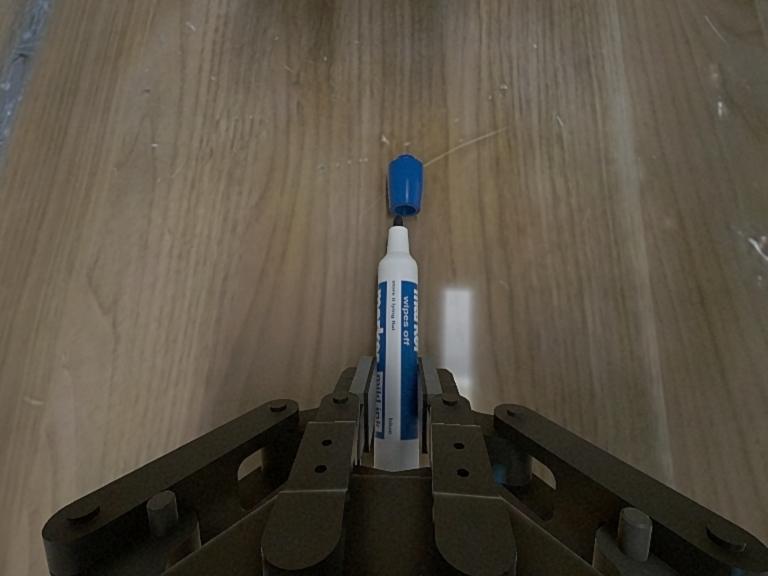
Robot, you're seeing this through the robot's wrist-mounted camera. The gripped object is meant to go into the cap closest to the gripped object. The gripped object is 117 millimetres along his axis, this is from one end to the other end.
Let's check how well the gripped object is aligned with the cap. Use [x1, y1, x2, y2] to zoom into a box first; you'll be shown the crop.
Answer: [350, 190, 460, 300]
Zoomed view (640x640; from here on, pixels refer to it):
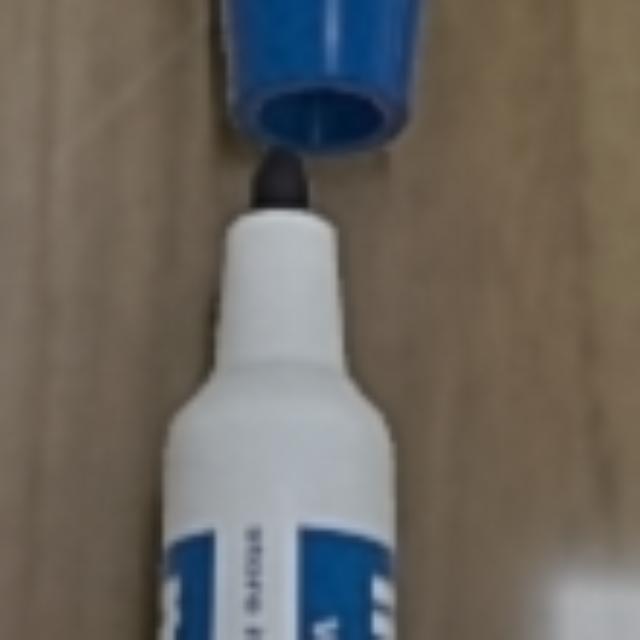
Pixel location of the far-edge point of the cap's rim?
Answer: (319, 146)
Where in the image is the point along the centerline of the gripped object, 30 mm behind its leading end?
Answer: (271, 482)
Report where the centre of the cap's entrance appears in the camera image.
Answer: (320, 119)
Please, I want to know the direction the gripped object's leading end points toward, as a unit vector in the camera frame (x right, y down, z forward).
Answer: [0.02, -0.97, 0.25]
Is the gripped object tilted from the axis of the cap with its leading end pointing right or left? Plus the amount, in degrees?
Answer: left, 1°
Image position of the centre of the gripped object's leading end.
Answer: (274, 137)
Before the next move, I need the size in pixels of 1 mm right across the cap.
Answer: 11.8
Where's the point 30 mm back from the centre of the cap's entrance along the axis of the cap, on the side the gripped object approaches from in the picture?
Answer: (314, 460)
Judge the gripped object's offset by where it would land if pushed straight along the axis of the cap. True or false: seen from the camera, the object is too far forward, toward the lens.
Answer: True
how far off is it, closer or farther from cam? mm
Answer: closer, 3 mm
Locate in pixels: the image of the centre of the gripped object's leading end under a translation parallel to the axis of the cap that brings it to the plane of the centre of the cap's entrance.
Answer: (275, 105)
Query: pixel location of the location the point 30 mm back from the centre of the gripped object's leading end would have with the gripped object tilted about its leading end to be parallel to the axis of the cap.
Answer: (266, 485)
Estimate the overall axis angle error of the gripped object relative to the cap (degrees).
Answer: 1°
